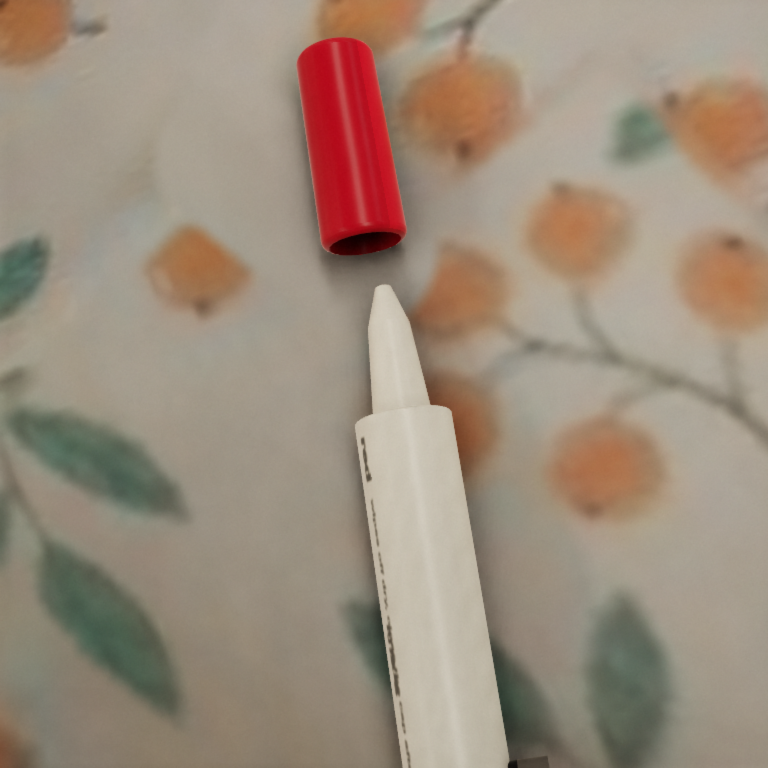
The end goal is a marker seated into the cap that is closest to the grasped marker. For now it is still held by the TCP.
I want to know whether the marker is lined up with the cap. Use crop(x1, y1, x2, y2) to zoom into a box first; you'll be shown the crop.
crop(290, 200, 530, 440)
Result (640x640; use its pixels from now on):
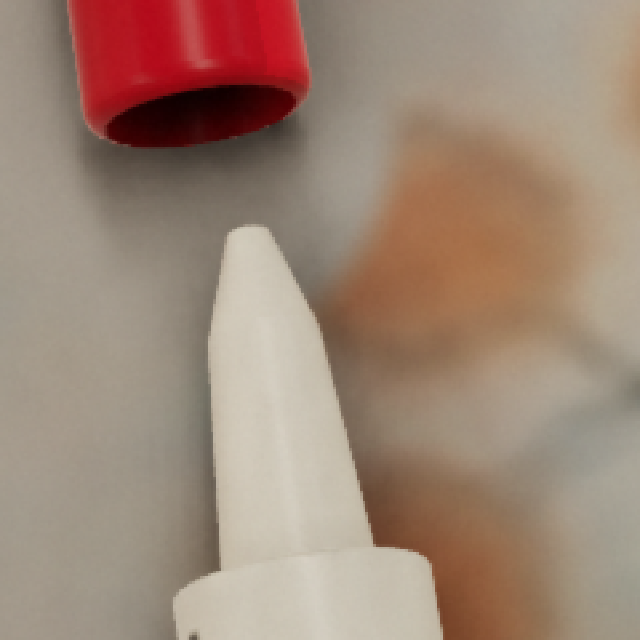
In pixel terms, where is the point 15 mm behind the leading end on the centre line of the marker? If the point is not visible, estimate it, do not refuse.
x=278, y=429
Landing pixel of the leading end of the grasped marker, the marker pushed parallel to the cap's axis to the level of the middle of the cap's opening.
x=230, y=128
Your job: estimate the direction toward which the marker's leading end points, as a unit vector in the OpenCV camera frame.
[-0.14, -0.95, 0.26]
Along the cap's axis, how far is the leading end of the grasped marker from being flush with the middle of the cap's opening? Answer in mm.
7.7 mm
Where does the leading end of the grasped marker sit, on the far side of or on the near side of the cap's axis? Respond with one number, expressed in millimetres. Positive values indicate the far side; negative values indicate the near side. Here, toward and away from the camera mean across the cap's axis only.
4.2
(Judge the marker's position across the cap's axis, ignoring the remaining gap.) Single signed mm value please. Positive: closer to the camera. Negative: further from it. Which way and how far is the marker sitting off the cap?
-4.2
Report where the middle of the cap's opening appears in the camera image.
x=200, y=116
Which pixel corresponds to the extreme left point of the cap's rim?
x=104, y=133
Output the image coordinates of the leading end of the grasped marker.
x=247, y=231
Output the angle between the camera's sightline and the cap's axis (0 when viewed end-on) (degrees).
74
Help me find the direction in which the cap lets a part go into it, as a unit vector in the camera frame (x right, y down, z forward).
[-0.16, -0.98, 0.12]
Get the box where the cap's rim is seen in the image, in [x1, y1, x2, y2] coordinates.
[104, 84, 296, 147]
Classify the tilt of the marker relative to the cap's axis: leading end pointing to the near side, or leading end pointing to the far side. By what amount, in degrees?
8° to the far side
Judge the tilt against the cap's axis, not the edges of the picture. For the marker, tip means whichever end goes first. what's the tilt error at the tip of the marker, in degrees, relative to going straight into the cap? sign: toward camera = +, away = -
-8°
